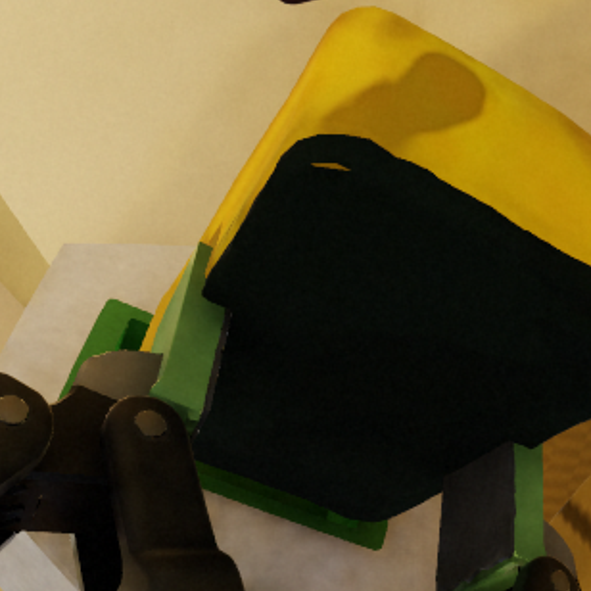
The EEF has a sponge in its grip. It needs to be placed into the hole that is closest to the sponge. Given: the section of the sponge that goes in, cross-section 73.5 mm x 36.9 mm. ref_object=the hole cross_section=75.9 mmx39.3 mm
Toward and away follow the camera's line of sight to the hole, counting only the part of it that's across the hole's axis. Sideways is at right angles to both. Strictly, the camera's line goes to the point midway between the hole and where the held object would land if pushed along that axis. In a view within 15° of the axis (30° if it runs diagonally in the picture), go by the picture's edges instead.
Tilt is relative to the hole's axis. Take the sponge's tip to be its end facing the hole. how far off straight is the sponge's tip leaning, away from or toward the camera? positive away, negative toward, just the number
+10.3°
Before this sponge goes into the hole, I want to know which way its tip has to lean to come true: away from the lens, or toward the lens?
Toward the lens
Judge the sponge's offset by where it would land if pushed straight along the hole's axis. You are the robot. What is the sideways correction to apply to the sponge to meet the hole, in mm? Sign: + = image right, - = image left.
-4.8 mm
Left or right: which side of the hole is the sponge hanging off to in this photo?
right
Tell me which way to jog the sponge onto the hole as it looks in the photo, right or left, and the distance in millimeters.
Left, 4.8 millimeters
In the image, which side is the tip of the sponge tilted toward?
Left
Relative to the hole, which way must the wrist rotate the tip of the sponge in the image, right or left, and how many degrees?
Right, 6.3 degrees
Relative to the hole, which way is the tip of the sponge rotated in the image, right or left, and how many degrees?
Left, 6.3 degrees
